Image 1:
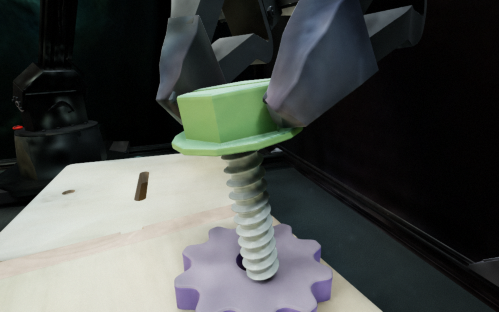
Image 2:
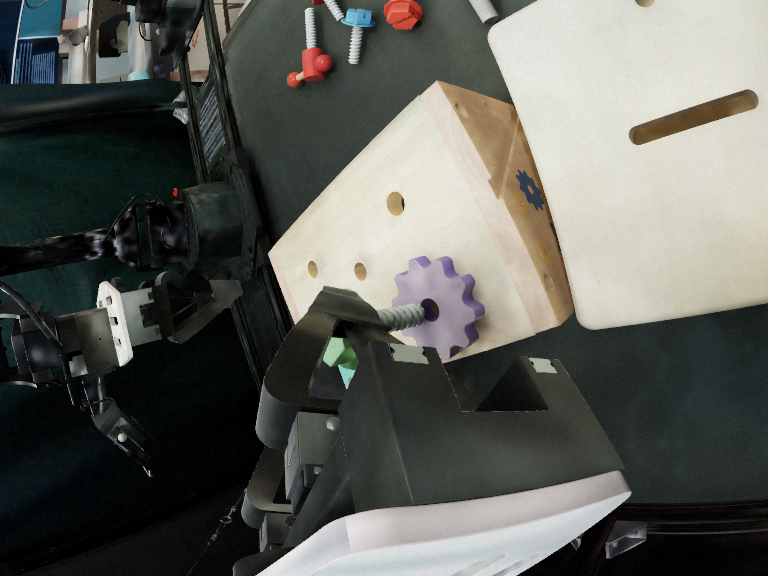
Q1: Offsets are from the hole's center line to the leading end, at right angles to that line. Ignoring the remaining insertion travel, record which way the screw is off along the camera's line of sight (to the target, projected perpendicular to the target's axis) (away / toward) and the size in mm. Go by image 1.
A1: Toward, 7 mm
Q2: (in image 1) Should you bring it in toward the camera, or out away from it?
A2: Out away from it
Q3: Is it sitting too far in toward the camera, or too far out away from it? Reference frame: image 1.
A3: Too far in toward the camera
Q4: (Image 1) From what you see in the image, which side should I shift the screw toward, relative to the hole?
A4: The left
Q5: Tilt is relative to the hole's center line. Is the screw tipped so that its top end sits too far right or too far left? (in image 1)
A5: left
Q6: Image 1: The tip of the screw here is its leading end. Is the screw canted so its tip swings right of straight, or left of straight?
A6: Right
